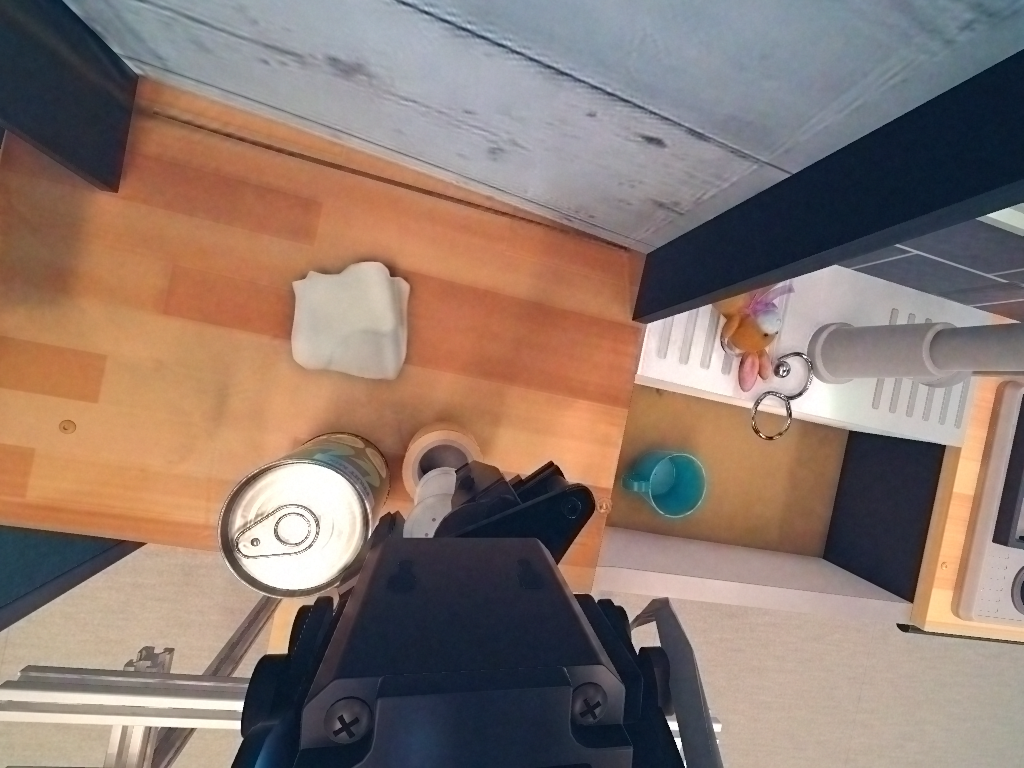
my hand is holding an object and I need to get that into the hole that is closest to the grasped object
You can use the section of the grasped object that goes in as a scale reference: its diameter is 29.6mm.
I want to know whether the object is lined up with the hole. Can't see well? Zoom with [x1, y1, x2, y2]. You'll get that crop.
[370, 410, 510, 550]
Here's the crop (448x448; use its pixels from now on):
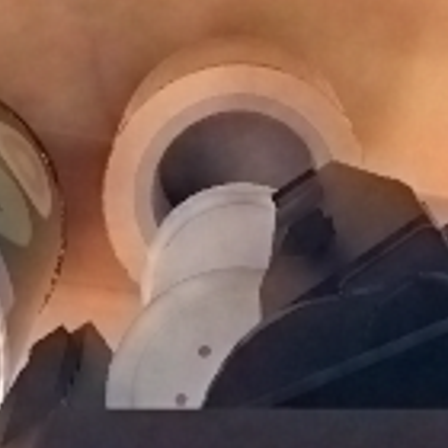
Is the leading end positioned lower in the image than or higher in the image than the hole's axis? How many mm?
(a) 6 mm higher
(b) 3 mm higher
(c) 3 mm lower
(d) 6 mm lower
d
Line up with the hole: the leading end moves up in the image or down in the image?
up
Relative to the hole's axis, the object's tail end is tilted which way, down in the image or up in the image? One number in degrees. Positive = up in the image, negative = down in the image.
+1.9
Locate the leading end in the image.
(238, 274)
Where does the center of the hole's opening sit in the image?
(236, 193)
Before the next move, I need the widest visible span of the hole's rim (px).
171 px
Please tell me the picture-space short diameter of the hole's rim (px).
163 px
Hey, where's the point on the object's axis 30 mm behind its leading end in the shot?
(236, 336)
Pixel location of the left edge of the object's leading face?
(142, 279)
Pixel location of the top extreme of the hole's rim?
(236, 110)
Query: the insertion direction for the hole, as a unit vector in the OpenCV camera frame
[-0.18, -0.04, 0.98]
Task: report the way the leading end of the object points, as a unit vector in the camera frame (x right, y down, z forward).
[-0.16, -0.01, 0.99]
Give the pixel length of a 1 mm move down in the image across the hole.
5.4
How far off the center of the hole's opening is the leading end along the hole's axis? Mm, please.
Hard to tell from nearly end-on: about 15 to 40 mm. A look from the side would settle it.
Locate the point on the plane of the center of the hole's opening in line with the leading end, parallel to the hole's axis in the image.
(236, 223)
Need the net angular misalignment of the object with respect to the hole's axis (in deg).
2.2 degrees
